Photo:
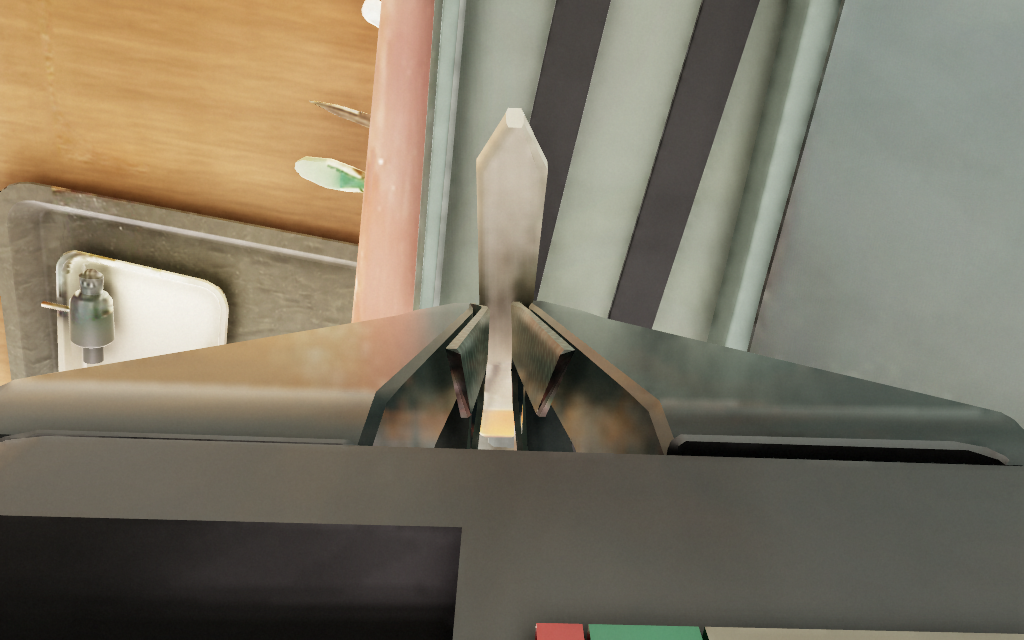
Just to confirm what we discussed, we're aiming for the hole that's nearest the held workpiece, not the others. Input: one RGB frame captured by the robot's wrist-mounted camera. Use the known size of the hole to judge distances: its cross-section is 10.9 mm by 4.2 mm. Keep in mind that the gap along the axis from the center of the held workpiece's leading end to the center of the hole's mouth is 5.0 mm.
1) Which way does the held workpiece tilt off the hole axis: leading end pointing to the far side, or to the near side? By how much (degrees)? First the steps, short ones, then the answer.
If it were straight, the held workpiece would be seen about 30° from end-on
It's seen about 24° from end-on
Its rear end leans 30 - 24 = 6° to the near side, so its leading end points to the far side
So: far side, 6 degrees
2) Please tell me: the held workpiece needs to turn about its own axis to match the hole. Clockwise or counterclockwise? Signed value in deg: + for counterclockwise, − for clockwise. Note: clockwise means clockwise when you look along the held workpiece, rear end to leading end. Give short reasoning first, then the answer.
Across its leading end, its midline runs from (477, 430) to (520, 430)
Matched to the hole, that would run from (477, 428) to (520, 431)
So it's rolled about 4° counterclockwise
So: -4
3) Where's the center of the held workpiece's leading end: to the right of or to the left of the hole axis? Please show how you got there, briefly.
Leading end at (498, 430), hole at (511, 439)
Gap along the axis ≈ 5.0 mm
Pushed straight in, it lands at (498, 441)
Its miss has a component of 12.8 px left
Scale that way ≈ 4.23 px/mm
Offset = 12.8 / 4.23 = 3.0 mm
So: left
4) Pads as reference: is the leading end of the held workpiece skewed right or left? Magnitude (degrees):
0 degrees
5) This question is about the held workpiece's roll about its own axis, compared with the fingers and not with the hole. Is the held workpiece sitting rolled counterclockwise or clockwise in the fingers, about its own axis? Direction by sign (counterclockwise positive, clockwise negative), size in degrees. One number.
2
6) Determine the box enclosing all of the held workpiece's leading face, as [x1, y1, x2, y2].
[476, 423, 520, 437]
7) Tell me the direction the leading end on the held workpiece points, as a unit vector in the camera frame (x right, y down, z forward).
[-0.04, 0.55, 0.83]
